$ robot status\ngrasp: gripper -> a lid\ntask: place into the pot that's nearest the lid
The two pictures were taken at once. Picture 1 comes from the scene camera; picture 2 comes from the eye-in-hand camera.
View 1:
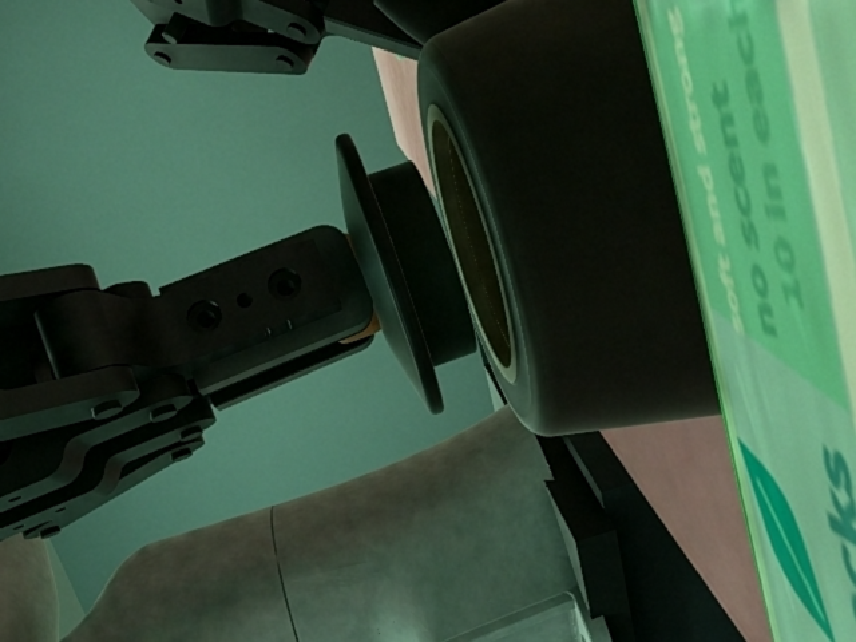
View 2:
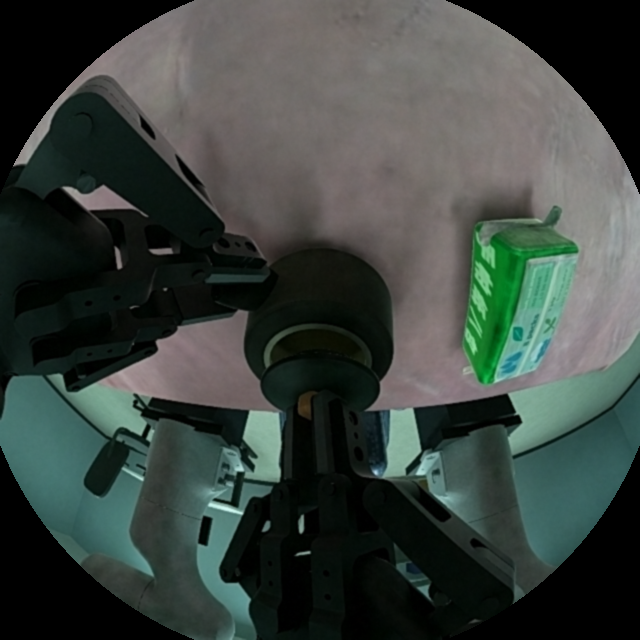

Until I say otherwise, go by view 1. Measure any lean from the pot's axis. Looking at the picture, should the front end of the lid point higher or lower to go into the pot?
lower
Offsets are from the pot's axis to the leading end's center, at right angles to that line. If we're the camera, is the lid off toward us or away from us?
toward us
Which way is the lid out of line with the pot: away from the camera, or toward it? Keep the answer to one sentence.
It is out of line toward the camera.
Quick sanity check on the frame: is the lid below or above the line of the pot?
Below
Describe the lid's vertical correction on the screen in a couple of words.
Move it up
